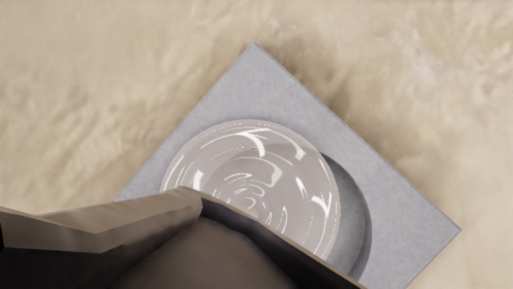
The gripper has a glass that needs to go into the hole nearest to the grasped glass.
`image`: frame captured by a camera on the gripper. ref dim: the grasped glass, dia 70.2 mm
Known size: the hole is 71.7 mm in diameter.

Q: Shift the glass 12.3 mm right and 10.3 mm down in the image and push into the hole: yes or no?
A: Yes. It's already straight, so go ahead.
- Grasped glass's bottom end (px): (249, 209)
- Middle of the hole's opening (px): (280, 234)
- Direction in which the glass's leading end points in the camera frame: [0.06, -0.09, 0.99]
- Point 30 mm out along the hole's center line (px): (280, 255)
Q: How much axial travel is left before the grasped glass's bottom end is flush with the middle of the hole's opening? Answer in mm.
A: Can't tell exactly from nearly end-on: probably 0 to 22 mm. A look from the side would settle it.
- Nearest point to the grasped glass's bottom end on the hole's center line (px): (280, 236)
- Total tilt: 1.0°
